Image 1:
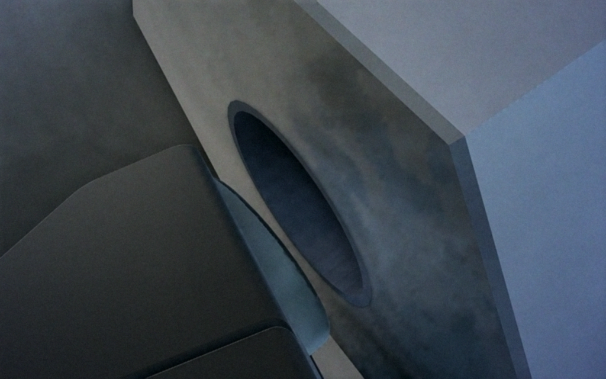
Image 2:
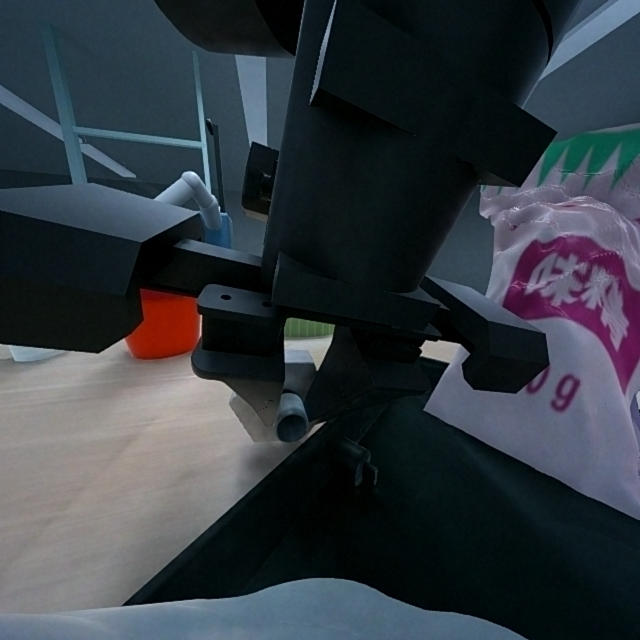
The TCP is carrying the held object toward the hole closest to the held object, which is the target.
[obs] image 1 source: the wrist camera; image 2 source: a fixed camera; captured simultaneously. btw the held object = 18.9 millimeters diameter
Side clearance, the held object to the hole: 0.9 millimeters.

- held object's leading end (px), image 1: (268, 255)
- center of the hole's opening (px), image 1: (294, 206)
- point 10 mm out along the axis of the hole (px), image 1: (206, 264)
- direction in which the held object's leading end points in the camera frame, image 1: [0.76, -0.58, 0.28]
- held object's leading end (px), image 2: (287, 406)
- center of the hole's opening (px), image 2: (283, 403)
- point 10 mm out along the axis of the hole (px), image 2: (284, 413)
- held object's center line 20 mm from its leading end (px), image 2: (291, 426)
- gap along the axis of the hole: 5 mm
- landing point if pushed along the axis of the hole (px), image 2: (286, 401)
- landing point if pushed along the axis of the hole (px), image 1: (309, 227)
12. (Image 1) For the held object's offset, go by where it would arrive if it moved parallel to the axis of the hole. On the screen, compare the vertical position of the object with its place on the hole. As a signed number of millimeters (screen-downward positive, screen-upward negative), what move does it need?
-2 mm
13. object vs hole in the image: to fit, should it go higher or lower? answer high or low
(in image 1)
high
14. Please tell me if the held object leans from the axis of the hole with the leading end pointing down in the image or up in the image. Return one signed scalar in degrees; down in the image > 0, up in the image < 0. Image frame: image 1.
-4
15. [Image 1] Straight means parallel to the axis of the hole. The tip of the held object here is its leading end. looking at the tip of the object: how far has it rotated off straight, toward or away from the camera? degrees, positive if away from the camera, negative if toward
+2°
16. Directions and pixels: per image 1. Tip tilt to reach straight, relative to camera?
2° toward the camera.
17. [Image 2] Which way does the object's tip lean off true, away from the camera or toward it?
Away
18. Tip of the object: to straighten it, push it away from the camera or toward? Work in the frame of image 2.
Toward
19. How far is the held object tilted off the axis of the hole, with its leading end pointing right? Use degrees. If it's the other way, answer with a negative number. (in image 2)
-3
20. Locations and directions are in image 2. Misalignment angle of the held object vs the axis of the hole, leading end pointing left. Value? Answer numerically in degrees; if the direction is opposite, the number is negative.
3
